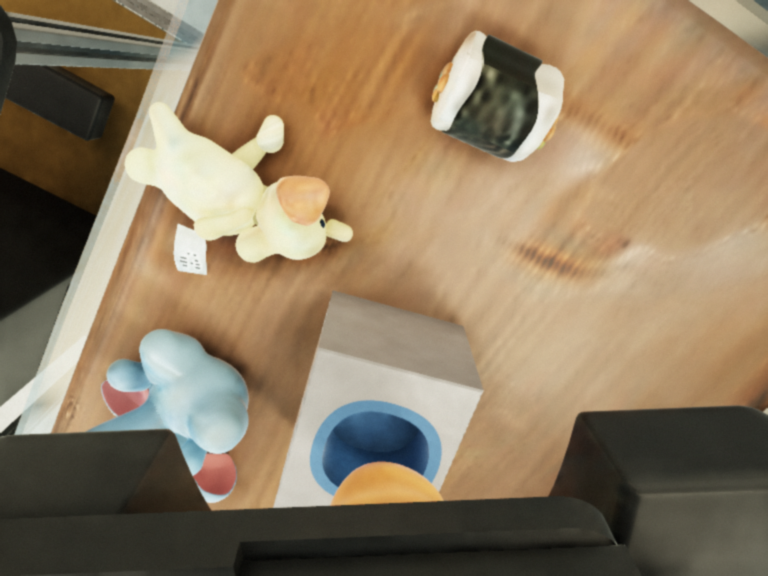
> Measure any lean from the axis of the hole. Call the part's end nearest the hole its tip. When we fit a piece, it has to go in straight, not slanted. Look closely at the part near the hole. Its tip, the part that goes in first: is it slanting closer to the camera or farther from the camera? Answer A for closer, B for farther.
B
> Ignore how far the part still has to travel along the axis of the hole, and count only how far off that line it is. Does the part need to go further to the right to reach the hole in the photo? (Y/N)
N
